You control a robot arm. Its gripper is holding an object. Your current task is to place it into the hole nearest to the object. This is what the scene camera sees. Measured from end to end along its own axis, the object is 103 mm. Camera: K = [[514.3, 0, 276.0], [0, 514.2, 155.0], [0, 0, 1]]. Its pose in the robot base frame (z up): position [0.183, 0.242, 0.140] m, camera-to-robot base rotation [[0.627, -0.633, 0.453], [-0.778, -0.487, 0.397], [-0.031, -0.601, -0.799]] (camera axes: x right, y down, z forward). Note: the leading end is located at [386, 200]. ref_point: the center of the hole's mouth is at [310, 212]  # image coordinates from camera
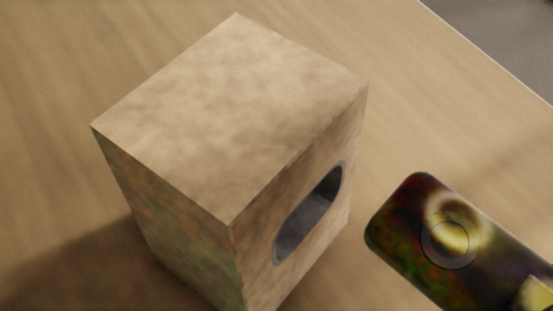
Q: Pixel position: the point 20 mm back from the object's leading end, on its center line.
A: [449, 250]

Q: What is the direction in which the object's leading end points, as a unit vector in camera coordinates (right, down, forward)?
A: [-0.74, -0.61, 0.28]

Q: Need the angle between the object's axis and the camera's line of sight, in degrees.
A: 86°

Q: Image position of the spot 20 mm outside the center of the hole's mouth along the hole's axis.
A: [370, 252]

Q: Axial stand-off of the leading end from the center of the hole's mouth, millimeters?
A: 16.5 mm

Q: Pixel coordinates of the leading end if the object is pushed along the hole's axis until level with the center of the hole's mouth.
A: [335, 169]

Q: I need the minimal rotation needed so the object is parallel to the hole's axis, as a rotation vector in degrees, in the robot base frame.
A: [-9, 0, 3]

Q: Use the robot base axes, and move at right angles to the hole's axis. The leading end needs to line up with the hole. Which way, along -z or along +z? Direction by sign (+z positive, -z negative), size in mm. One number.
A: -7.9

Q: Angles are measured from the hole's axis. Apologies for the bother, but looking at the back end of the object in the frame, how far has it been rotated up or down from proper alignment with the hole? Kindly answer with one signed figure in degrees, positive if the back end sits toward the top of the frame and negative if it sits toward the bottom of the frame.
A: -7°

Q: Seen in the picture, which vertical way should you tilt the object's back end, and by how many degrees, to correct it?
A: Up, 7°

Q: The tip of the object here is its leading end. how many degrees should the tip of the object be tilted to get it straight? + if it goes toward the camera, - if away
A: -7°

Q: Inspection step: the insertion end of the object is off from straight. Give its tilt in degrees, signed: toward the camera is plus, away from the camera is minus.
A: 7°

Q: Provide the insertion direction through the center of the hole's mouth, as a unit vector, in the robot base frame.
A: [0.00, 1.00, 0.00]

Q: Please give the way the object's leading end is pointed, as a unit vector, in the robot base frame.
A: [0.05, 0.99, 0.16]

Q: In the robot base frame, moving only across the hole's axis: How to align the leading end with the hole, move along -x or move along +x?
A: -x

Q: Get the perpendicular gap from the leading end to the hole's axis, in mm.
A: 13.9 mm
